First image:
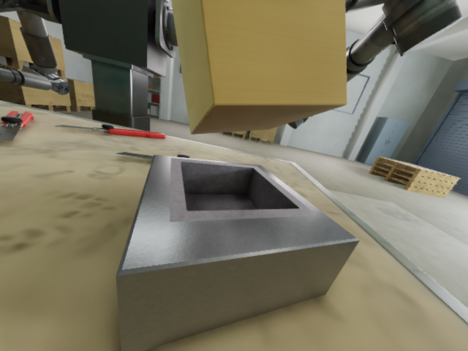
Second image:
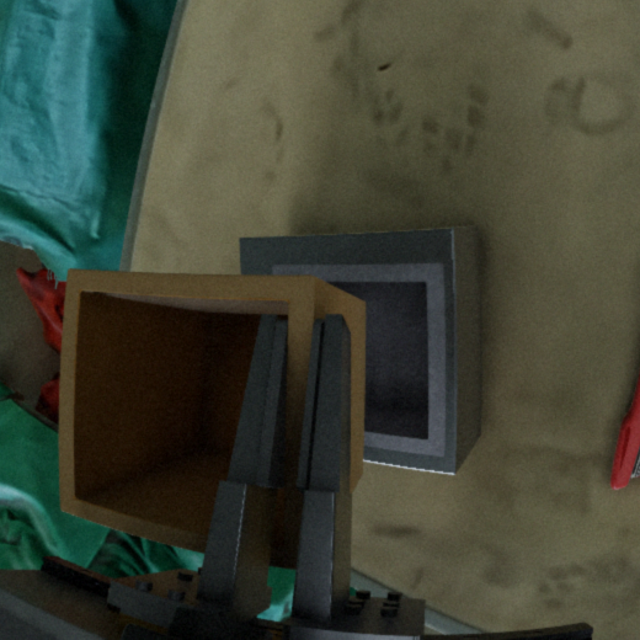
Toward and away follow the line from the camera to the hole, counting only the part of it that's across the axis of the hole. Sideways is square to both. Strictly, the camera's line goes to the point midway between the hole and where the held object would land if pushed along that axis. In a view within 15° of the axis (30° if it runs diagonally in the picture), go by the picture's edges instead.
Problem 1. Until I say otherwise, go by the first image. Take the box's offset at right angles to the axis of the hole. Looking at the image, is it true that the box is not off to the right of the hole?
No
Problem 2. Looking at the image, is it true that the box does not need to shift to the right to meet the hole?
Yes
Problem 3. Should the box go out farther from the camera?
Yes
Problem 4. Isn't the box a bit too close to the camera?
Yes
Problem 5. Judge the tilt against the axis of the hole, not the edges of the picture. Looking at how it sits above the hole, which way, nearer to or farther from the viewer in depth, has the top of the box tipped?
Away from the viewer
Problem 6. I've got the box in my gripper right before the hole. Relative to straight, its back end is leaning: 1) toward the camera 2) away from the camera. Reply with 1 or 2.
2
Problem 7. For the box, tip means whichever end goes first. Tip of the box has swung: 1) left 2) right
2
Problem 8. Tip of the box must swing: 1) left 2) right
1
